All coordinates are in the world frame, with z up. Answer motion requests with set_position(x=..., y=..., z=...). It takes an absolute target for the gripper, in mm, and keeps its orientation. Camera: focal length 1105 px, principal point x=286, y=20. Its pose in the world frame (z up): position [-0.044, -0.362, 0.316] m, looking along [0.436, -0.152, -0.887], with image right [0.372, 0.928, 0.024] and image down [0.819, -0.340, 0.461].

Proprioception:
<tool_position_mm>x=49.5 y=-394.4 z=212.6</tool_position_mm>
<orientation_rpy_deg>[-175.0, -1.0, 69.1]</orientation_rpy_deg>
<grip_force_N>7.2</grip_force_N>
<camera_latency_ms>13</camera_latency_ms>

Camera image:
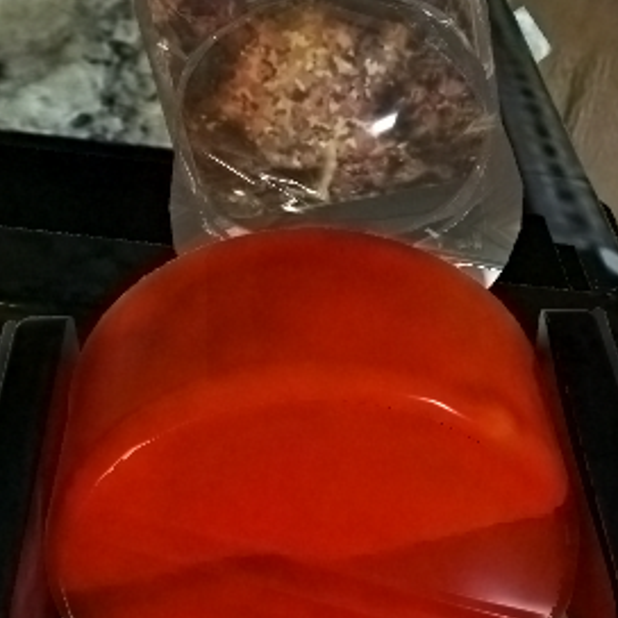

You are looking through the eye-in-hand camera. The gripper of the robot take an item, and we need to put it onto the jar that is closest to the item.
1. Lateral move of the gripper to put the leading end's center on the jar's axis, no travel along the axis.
set_position(x=46.8, y=-386.1, z=212.6)
